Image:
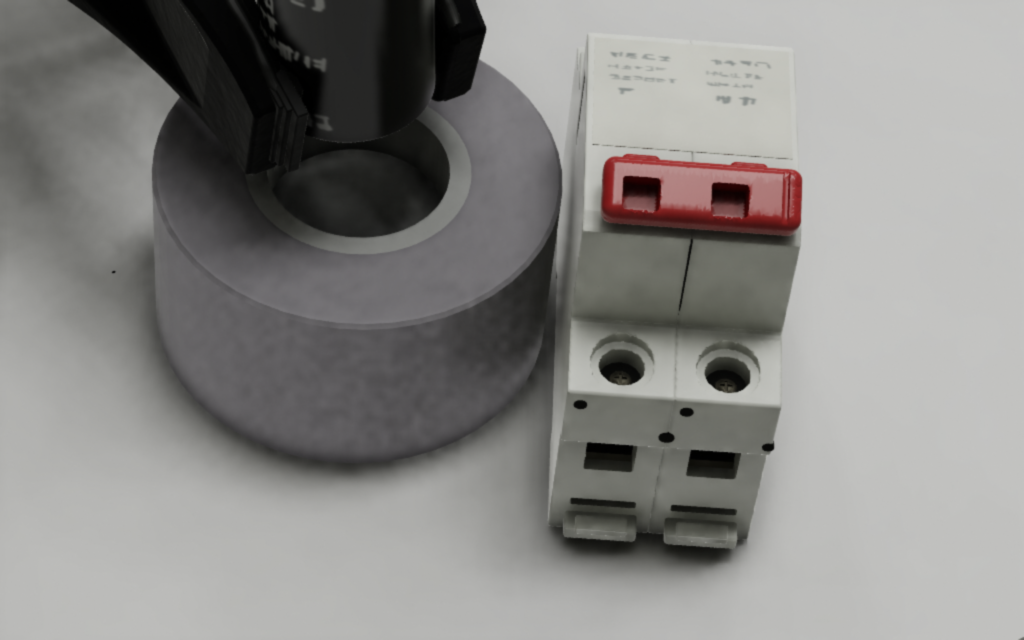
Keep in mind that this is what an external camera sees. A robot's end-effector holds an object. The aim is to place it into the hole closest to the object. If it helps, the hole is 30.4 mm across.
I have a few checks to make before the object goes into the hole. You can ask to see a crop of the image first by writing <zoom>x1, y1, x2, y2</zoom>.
<zoom>180, 0, 560, 380</zoom>
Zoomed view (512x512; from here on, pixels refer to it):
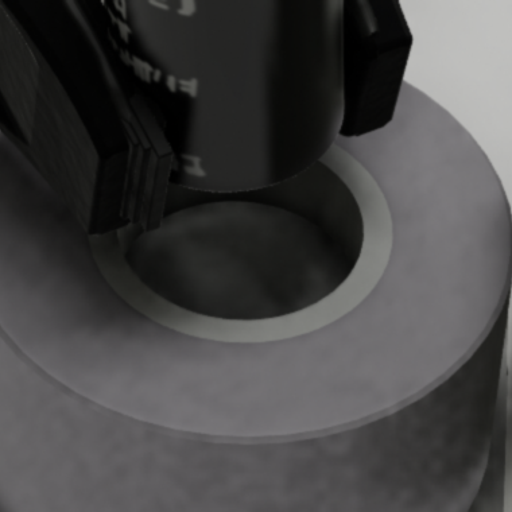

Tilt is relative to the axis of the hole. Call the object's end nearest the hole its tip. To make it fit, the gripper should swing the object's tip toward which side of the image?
Left

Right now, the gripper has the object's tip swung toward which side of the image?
Right

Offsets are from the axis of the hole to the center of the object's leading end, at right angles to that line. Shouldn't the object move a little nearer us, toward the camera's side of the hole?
Yes

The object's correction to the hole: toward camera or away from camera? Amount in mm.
Toward camera, 1.1 mm.

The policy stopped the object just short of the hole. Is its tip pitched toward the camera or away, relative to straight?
Its tip is pitched toward the camera.

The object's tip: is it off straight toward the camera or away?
Toward, by 2°.
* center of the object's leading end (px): x=228, y=116
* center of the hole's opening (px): x=240, y=227
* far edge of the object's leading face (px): x=232, y=37
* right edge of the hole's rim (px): x=363, y=233
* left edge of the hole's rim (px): x=116, y=220
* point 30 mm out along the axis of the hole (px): x=249, y=54
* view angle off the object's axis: 46°
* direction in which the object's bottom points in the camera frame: [-0.01, 0.66, 0.75]
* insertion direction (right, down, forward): [-0.08, 0.64, 0.77]
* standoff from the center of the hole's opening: 18.2 mm
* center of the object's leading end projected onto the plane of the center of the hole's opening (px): x=223, y=219
